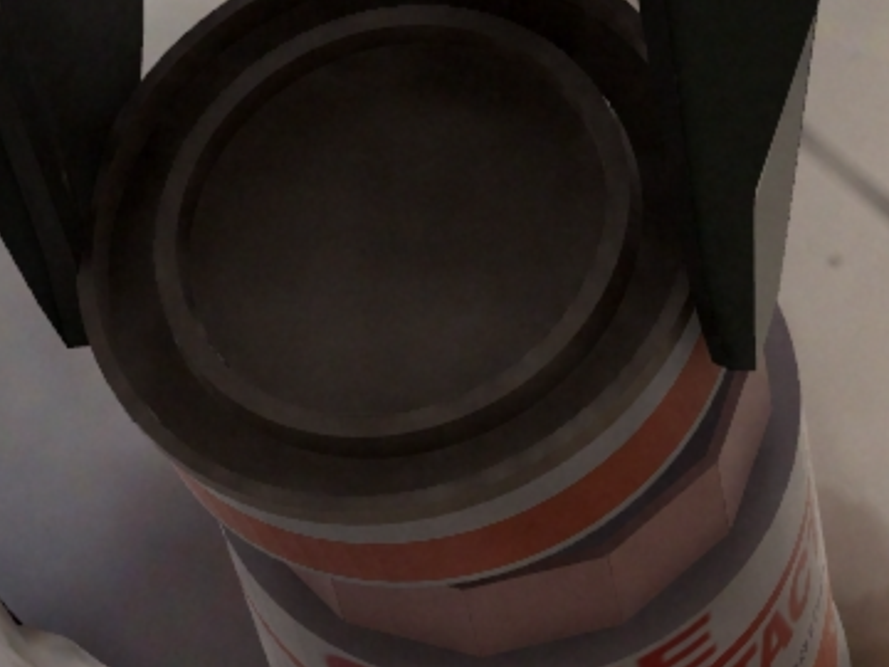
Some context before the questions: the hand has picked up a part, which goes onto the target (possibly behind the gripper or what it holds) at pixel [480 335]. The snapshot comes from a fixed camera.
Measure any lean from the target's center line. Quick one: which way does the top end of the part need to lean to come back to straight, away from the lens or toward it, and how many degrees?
Toward the lens, 3°
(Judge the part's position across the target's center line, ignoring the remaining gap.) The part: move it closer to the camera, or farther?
Closer
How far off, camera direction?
1.6 mm too far from the camera.
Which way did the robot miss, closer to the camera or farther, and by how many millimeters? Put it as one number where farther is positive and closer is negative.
+1.6 mm
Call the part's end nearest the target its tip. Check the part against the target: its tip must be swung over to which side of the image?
Left
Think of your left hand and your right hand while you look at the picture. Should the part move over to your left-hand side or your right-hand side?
It should move over to the right-hand side.
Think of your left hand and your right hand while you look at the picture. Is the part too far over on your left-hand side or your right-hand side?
It's too far over on the left-hand side.
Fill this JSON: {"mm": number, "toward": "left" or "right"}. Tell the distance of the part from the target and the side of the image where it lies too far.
{"mm": 3.7, "toward": "left"}
